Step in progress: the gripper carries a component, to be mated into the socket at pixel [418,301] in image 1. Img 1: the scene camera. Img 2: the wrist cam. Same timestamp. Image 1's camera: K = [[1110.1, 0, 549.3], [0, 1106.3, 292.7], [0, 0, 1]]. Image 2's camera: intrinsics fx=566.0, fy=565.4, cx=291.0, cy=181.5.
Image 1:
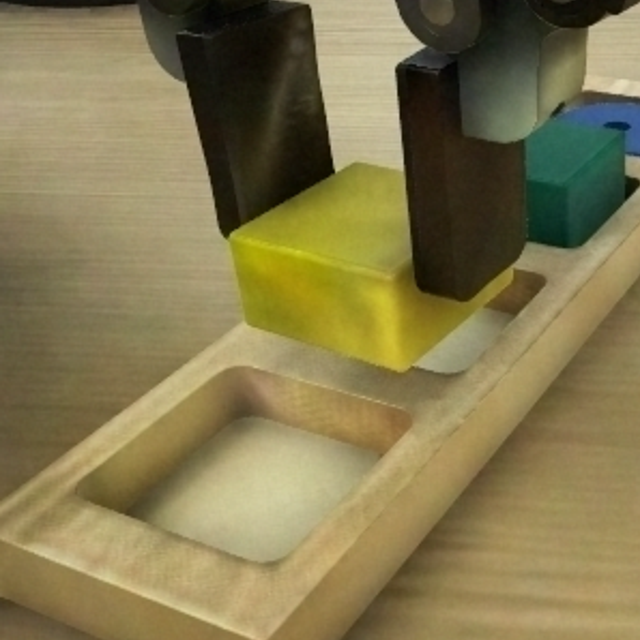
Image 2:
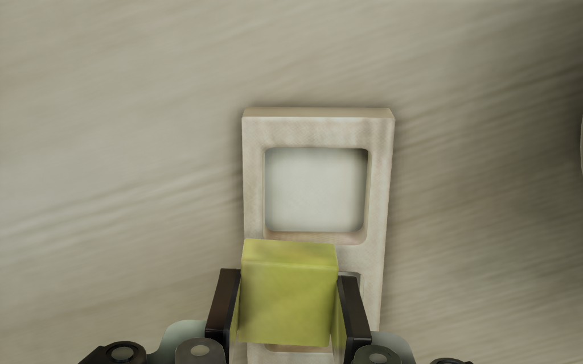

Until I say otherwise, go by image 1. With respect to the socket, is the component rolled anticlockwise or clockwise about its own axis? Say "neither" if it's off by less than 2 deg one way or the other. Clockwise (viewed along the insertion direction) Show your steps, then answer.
Across its leading end, its midline runs from (308, 283) to (464, 326)
Matched to the socket, that would run from (304, 286) to (467, 322)
So it's rolled about 4° clockwise
=> clockwise

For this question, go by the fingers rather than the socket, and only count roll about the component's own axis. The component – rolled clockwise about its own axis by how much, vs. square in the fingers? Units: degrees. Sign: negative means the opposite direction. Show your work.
Across its leading end, its midline runs from (308, 283) to (464, 326)
Square in the fingers, that would run from (308, 283) to (464, 325)
So it's rolled about 0°
=> 0

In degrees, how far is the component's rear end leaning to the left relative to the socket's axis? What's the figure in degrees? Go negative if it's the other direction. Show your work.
Leading end at (383, 303)
10 mm back along its center line: (376, 250)
If it were straight, that would be at (377, 250)
The difference has a component of 0.7 px to the left
At about 6.32 px/mm, that's 0.7 / 6.32 = 0.1 mm
Its rear end leans asin(0.1 / 10) = 1° that way, so its leading end points to the right
=> 1

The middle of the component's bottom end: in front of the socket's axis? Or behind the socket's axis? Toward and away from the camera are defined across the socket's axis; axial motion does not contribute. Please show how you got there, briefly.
Image 1: leading end at (383, 303), socket at (418, 301)
Image 2: leading end at (286, 279), socket at (312, 313)
Let g be the gap along the axis, d the offset away from image 1's camera, and s the offset to the right in image 1
s ≈ -6.2 mm
In image 1 it looks 0.1 mm out along the axis: 0.86 g + 0.5 d + 0.01 s = 0.1
In image 2 it looks -8.9 mm across the axis (right is positive): 0.52 d - 0.85 s = -8.9
Solving: g = 16.0 mm, d = -27.2 mm
=> in front
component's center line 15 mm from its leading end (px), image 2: (286, 303)
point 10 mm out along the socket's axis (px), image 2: (313, 328)
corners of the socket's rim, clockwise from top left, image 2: (262, 270), (365, 272), (359, 353), (263, 352)
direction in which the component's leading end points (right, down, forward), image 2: [-0.01, -0.38, 0.93]
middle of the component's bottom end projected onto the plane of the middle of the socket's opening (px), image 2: (287, 257)
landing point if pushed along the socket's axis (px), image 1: (392, 383)
